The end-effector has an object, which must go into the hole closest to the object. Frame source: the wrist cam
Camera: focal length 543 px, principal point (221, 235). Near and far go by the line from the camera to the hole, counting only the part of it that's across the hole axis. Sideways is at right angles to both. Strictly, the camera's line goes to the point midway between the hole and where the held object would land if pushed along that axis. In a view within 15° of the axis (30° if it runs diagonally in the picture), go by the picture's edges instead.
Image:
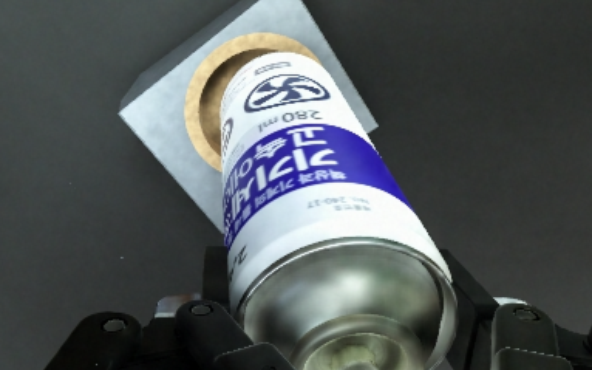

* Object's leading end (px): (278, 109)
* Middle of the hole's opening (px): (259, 111)
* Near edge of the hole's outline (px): (229, 57)
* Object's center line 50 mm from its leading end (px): (290, 149)
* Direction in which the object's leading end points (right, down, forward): [-0.01, -0.54, 0.84]
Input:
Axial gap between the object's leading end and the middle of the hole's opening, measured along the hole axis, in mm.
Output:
Hard to tell at this size: roughly 0 to 30 mm. A closer look would help.
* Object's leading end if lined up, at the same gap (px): (261, 116)
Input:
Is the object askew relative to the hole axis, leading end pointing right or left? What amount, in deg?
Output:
Right, 5.2°
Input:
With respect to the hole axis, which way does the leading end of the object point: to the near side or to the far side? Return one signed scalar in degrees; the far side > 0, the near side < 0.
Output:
-1.0
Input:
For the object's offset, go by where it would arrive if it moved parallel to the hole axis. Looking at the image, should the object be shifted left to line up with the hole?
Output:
Yes
